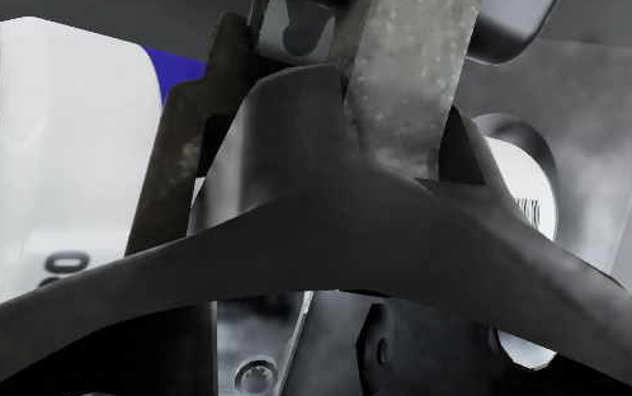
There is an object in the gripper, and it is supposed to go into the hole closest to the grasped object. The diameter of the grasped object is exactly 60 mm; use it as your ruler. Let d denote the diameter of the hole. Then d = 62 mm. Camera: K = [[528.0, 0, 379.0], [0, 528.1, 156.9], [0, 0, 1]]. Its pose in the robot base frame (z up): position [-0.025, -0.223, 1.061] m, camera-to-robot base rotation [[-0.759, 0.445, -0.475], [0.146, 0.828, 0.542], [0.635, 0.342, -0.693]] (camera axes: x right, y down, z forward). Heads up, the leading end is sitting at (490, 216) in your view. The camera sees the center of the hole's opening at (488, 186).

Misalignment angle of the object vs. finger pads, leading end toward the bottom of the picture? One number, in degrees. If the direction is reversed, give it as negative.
0.9
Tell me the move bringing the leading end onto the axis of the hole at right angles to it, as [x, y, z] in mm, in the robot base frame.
[-5.1, -7.3, -12.1]
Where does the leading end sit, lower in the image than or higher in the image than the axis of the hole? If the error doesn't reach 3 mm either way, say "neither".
Lower
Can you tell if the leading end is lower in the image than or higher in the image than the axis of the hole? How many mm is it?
12 mm lower
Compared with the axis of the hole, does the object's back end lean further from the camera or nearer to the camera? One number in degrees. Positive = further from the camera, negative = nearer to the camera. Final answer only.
1.2
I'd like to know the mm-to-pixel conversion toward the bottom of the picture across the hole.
2.4
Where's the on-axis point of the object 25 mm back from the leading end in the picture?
(450, 213)
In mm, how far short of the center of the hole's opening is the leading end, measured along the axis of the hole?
10 mm
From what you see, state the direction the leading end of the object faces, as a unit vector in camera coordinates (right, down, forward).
[0.72, 0.13, 0.68]
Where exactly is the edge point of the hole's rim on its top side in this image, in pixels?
(494, 113)
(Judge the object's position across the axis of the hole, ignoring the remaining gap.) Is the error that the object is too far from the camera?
No
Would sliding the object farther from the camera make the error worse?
No
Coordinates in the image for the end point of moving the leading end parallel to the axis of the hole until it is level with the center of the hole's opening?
(503, 217)
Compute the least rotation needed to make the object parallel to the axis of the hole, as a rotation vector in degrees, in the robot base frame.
[-1, -1, 0]
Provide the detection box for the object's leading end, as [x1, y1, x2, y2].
[433, 144, 558, 292]
